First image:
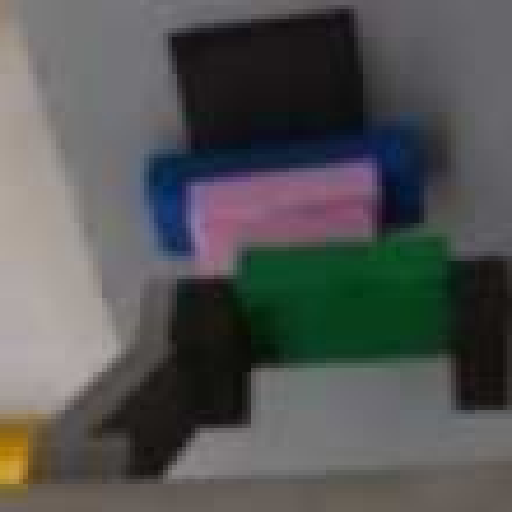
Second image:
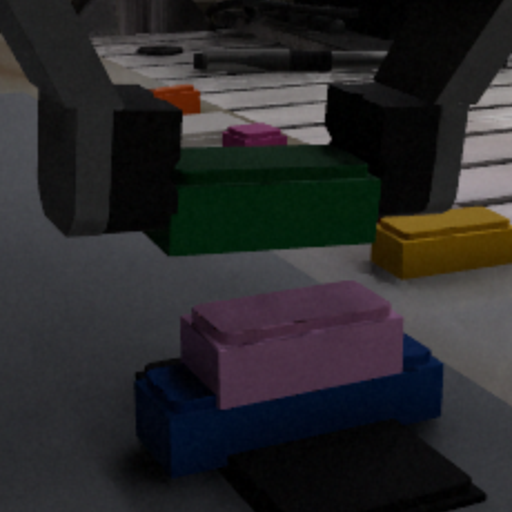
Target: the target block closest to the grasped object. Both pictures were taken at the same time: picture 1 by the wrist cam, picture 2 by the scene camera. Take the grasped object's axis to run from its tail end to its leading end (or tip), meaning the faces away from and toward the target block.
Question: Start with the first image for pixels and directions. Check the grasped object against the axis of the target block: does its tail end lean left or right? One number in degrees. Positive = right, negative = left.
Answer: -4

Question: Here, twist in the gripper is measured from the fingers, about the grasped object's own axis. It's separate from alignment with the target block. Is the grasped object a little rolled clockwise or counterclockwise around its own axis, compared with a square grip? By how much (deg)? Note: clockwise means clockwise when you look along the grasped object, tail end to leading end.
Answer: clockwise, 2°

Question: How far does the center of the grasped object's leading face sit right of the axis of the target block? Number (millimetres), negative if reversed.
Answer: 8.5

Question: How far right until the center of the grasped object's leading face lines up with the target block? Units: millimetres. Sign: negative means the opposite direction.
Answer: -8.5

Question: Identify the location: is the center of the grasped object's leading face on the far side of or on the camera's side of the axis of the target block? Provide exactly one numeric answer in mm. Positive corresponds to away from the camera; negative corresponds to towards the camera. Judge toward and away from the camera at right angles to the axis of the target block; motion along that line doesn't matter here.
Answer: -5.4

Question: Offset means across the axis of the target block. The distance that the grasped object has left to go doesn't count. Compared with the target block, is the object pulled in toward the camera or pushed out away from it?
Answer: Pulled in
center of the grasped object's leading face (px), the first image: (345, 280)
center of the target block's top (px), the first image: (290, 250)
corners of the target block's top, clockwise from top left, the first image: (195, 230), (374, 208), (380, 270), (209, 291)
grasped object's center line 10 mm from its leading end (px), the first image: (345, 325)
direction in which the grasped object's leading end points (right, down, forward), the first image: [0.00, -0.61, 0.80]
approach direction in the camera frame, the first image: [-0.06, -0.62, 0.78]
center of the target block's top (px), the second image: (292, 304)
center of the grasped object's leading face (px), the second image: (254, 233)
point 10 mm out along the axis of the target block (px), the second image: (292, 244)
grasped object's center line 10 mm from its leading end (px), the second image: (259, 167)
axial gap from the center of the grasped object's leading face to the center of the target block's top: 14.2 mm
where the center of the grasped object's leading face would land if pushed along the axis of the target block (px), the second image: (255, 323)
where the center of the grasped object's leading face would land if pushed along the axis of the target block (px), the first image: (338, 222)

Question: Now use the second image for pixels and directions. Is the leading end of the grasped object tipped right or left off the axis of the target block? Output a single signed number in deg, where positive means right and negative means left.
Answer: -4
